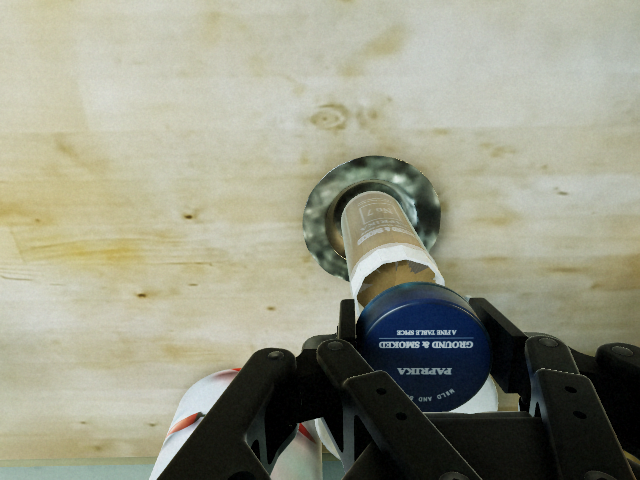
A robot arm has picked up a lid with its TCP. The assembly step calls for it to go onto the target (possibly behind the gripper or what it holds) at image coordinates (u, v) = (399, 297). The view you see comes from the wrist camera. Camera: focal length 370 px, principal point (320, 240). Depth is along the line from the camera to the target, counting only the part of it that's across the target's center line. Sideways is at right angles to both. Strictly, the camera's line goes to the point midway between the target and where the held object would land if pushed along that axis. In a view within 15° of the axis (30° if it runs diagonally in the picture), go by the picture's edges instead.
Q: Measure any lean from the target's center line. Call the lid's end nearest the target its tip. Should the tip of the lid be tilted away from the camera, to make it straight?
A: No
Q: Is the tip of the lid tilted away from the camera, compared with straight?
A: Yes
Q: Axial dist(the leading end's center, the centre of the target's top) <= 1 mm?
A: No
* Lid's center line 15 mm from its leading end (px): (424, 360)
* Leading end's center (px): (416, 339)
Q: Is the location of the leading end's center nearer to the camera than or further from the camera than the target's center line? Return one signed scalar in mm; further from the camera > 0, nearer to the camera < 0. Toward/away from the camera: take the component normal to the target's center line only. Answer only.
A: -0.4
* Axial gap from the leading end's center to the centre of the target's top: 31.1 mm
